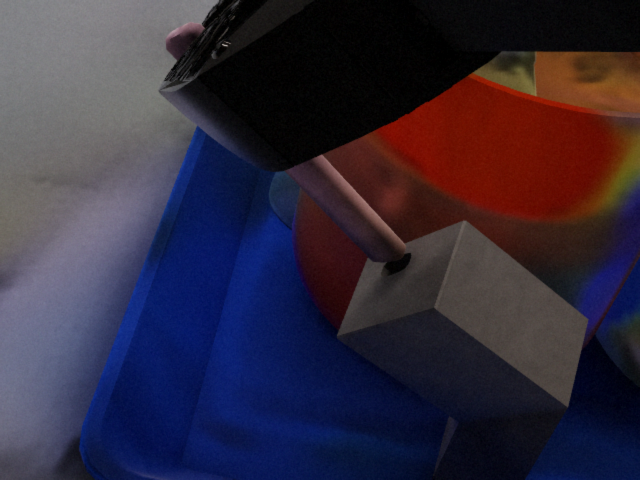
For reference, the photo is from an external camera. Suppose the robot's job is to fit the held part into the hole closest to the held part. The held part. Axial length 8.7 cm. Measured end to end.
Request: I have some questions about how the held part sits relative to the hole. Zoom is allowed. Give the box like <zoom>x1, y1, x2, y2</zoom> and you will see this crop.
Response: <zoom>280, 70, 510, 300</zoom>
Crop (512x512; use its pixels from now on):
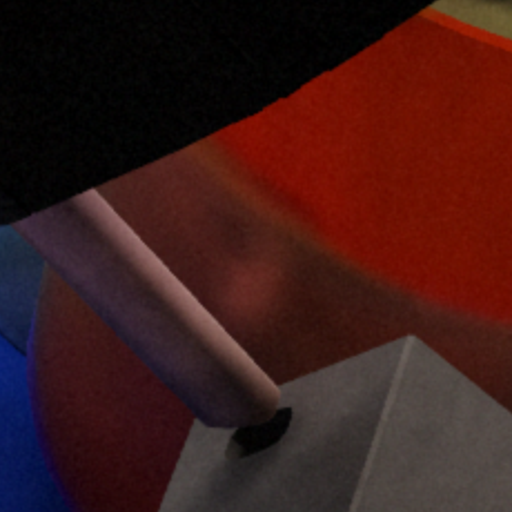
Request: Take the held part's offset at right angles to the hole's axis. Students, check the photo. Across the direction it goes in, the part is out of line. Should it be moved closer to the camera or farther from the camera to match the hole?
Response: Farther
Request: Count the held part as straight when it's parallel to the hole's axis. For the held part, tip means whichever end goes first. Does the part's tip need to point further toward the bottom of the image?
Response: No
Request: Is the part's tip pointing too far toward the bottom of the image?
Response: Yes
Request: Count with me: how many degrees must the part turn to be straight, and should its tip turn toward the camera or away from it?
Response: 9 degrees, toward the camera.
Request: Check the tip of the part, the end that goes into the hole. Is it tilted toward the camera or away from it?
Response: Away from it
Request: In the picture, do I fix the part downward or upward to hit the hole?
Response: Fix it downward in the picture.
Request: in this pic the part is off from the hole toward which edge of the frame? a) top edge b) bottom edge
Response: a
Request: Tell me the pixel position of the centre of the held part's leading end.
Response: (249, 415)
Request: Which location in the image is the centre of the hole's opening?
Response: (258, 434)
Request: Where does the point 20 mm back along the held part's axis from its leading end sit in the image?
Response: (154, 315)
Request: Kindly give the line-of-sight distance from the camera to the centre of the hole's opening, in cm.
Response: 25.7 cm
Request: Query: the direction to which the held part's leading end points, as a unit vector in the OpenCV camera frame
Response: [0.61, 0.61, 0.50]
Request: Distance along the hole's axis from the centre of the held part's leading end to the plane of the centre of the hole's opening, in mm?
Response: 3.1 mm
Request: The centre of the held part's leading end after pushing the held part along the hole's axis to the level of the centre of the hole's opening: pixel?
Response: (266, 428)
